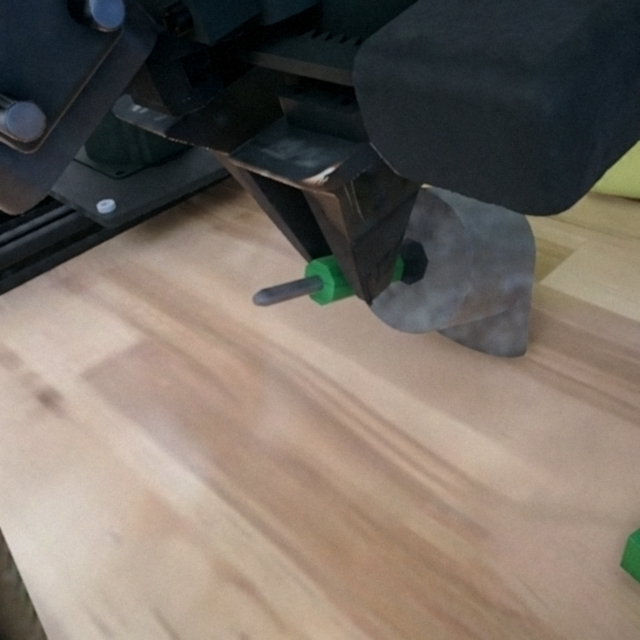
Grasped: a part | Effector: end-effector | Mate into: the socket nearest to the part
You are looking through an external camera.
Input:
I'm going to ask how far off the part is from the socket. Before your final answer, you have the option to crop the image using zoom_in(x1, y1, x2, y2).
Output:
zoom_in(240, 130, 460, 350)
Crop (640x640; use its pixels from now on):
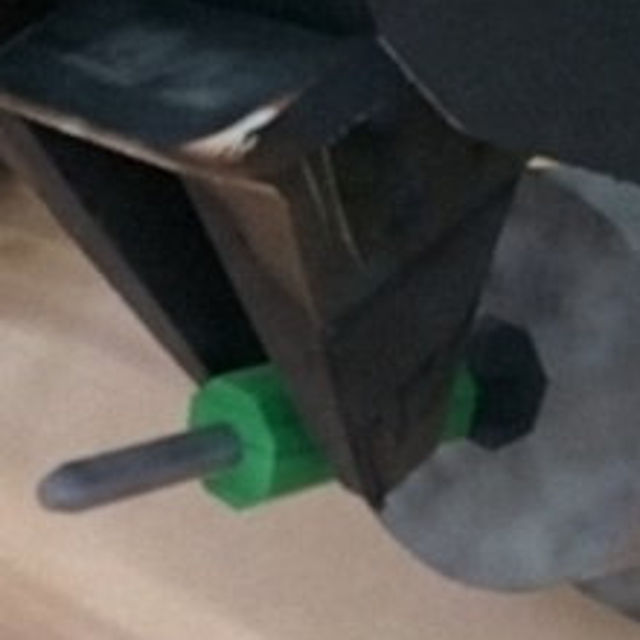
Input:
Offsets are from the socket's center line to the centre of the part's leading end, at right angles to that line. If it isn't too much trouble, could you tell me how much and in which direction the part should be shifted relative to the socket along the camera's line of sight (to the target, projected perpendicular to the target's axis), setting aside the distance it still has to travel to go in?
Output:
3.6 mm toward the camera
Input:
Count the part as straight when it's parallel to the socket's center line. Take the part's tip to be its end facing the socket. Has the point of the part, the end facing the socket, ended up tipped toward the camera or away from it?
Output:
Toward the camera
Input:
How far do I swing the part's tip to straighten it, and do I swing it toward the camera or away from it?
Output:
6°, away from the camera
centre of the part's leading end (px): (430, 389)
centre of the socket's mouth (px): (489, 382)
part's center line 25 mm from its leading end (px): (267, 434)
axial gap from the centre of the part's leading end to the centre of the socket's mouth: 6.2 mm
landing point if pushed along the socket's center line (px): (463, 385)
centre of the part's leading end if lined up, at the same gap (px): (456, 386)
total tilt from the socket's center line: 8°
